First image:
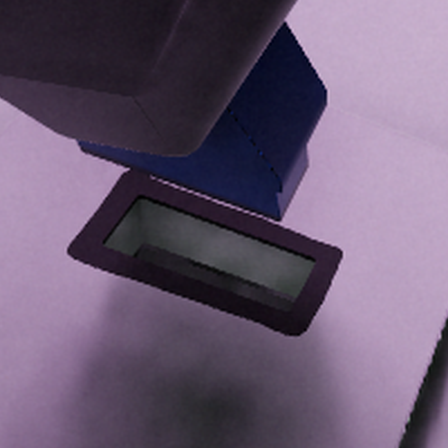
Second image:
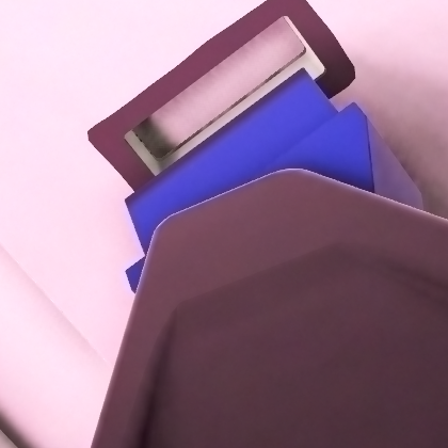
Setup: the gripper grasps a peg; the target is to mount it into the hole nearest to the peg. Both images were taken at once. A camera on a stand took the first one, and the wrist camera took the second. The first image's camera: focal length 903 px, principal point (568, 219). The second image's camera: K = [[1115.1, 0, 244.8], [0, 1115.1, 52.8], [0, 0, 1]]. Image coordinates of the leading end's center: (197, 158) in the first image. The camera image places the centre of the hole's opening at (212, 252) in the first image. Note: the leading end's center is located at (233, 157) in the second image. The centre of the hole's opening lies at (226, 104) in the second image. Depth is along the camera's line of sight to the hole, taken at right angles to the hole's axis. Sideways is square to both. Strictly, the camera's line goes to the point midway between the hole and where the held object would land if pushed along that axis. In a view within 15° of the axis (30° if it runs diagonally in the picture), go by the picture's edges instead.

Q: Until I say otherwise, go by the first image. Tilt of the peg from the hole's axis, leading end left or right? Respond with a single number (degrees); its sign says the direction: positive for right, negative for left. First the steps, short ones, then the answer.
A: Leading end at (197, 158)
10 mm back along its center line: (180, 100)
If it were straight, that would be at (197, 79)
The difference has a component of 16.9 px left
At about 13.33 px/mm, that's 16.9 / 13.33 = 1.3 mm
Its tail end leans asin(1.3 / 10) = 7° that way, so its leading end points right
=> 7

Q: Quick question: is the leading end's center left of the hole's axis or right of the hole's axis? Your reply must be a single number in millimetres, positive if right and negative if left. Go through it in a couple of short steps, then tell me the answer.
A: Leading end at (197, 158), hole at (212, 252)
Gap along the axis ≈ 13.4 mm
Pushed straight in, it lands at (198, 244)
Its miss has a component of 14.5 px left
Scale that way ≈ 10.62 px/mm
Offset = 14.5 / 10.62 = 1.4 mm
=> -1.4

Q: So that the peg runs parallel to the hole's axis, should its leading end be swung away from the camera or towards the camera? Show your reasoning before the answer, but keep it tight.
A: Leading end at (197, 158)
10 mm back along its center line: (180, 100)
If it were straight, that would be at (197, 79)
The difference has a component of 19.0 px towards the camera
At about 8.85 px/mm, that's 19.0 / 8.85 = 2.1 mm
Its tail end leans asin(2.1 / 10) = 12° that way, so its leading end points away from the camera
=> Towards

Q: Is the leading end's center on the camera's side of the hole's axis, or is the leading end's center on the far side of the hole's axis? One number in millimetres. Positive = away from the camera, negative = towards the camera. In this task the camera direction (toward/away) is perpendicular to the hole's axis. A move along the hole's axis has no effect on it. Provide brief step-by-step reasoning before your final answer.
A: The first image: leading end at (197, 158), hole at (212, 252)
The second image: leading end at (233, 157), hole at (226, 104)
Let g be the gap along the axis, d the offset away from the first image's camera, and s the offset to the right in the first image
s ≈ -1.4 mm
In the first image it looks 8.4 mm out along the axis: 0.57 g + 0.82 d + 0.01 s = 8.4
In the second image it looks 4.2 mm out along the axis: 0.31 g - 0.79 d - 0.53 s = 4.2
Solving: g = 13.5 mm, d = 0.9 mm
=> 0.9

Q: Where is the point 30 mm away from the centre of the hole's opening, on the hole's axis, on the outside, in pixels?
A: (216, 28)

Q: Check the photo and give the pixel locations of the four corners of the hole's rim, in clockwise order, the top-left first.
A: (138, 192), (319, 258), (289, 314), (98, 245)

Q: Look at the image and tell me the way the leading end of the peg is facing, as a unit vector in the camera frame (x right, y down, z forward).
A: [-0.22, 0.41, 0.89]

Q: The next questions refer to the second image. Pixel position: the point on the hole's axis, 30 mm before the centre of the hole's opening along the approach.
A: (292, 222)

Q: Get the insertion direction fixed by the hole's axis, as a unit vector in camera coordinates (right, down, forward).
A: [-0.17, -0.23, 0.96]

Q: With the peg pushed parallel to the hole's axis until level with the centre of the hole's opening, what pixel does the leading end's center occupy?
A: (210, 112)
